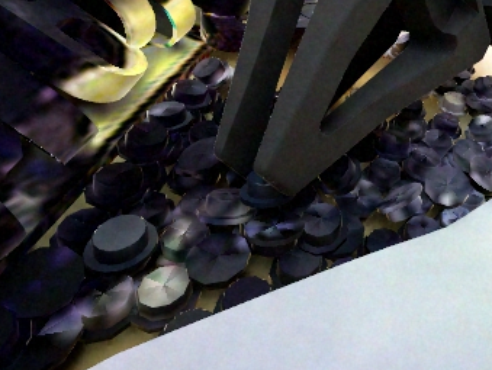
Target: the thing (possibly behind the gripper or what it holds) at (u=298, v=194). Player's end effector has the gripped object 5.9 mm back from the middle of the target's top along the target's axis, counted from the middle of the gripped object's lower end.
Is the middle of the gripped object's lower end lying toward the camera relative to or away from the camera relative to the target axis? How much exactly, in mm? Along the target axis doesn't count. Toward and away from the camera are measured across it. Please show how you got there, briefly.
Bottom at (268, 193), target at (298, 194)
Gap along the axis ≈ 5.9 mm
Pushed straight on, it lands at (267, 211)
Its miss has a component of 16.1 px toward the camera
Scale that way ≈ 3.03 px/mm
Offset = 16.1 / 3.03 = 5.3 mm
=> 5.3 mm toward
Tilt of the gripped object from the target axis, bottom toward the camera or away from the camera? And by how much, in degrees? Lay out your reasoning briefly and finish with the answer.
If it were straight, the gripped object would be seen about 44° from end-on
It's seen about 61° from end-on
Its tail end leans 61 - 44 = 17° away from the camera, so its bottom points toward the camera
=> 17° toward
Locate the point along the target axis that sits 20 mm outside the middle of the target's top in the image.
(304, 133)
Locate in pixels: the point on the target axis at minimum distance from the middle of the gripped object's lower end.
(300, 177)
